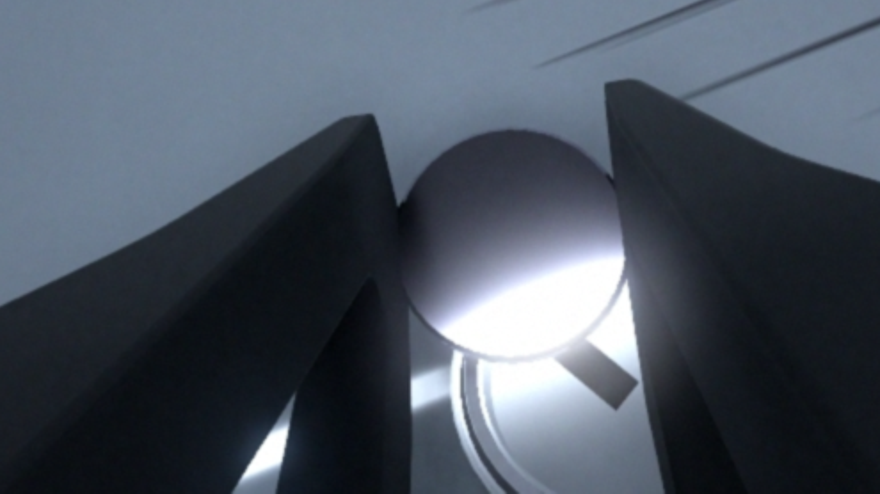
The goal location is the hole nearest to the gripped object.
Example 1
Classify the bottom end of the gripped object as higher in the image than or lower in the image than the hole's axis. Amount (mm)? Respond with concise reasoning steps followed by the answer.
Lower end at (513, 248), hole at (609, 373)
Gap along the axis ≈ 5.3 mm
Pushed straight in, it lands at (518, 261)
Its miss has a component of 113.6 px toward the top of the picture
Scale that way ≈ 11.26 px/mm
Offset = 113.6 / 11.26 = 10.1 mm
Answer: Higher, 10.1 mm

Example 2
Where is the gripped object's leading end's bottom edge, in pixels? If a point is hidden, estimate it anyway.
(514, 365)

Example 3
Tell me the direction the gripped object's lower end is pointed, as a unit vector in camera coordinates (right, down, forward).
[0.11, 0.28, 0.95]
